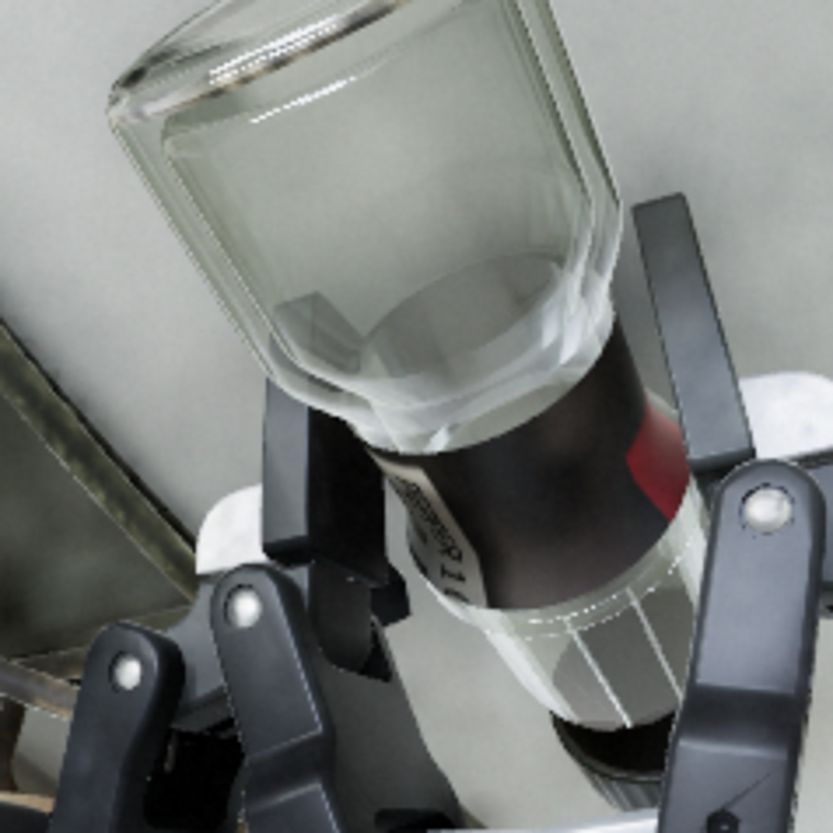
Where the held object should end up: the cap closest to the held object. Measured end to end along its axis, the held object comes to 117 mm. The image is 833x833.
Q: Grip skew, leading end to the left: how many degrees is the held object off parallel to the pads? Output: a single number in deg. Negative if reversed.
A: -2
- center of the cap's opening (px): (657, 677)
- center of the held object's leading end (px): (623, 637)
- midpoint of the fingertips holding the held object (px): (490, 273)
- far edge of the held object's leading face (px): (588, 566)
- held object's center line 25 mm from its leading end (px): (579, 554)
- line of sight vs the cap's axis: 35°
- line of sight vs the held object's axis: 35°
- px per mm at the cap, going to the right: 5.5
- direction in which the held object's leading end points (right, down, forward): [0.33, 0.73, 0.60]
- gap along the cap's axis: 12.9 mm
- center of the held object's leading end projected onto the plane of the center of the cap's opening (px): (642, 675)
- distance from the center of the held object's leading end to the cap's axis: 3.2 mm
